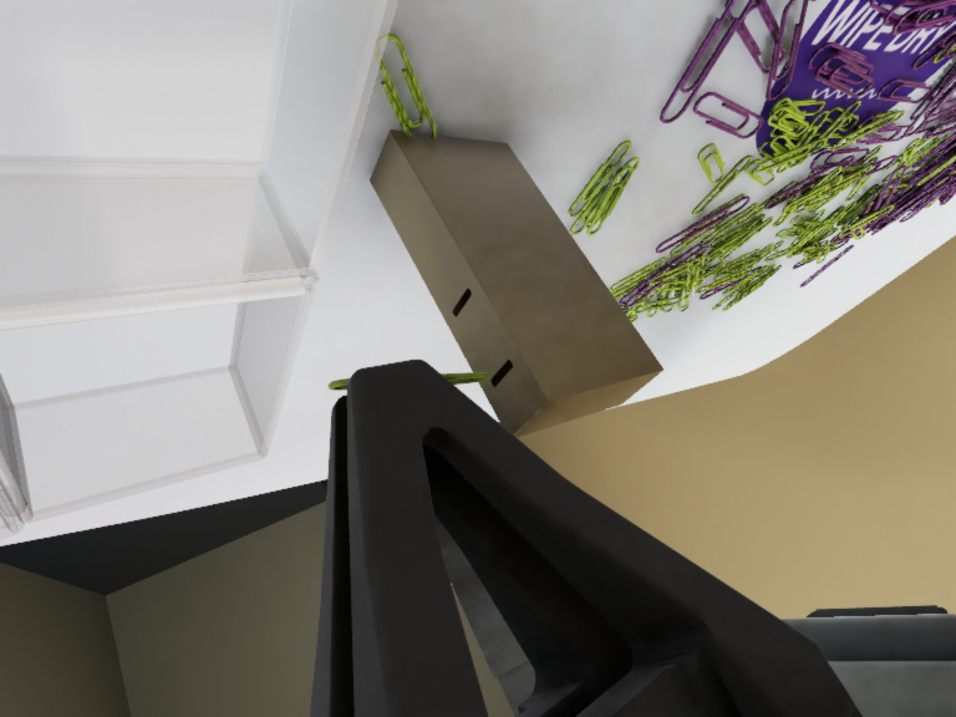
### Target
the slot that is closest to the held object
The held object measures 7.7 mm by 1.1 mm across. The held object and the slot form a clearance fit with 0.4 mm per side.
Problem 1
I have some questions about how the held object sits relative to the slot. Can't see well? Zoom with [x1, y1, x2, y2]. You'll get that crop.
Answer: [420, 310, 550, 440]
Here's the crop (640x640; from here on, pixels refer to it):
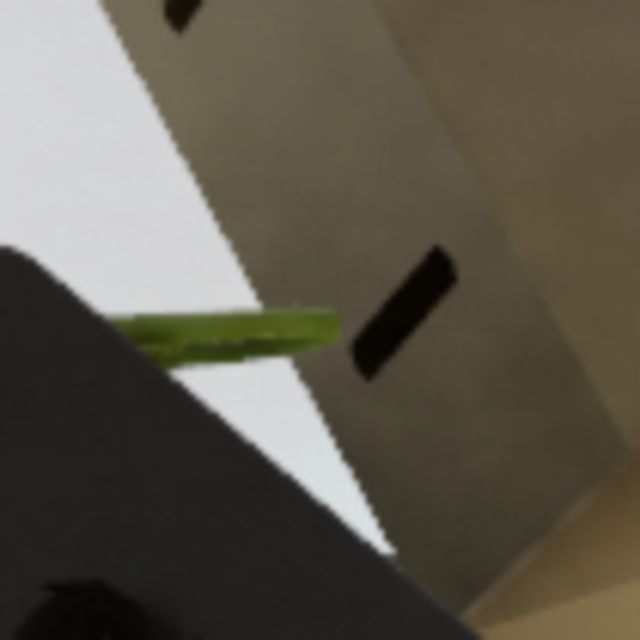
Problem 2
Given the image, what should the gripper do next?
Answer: Tilt the held object's rear end 8° down in the image and 3° toward the camera, pivoting on its leading end. Twist it 22° counterclockwise, as seen from its rear end. Then guide it straight in.
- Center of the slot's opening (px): (401, 313)
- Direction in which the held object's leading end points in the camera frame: [0.82, -0.02, 0.57]
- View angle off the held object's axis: 55°
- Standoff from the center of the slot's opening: 4.4 mm
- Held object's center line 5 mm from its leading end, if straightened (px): (230, 354)
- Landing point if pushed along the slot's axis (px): (405, 315)
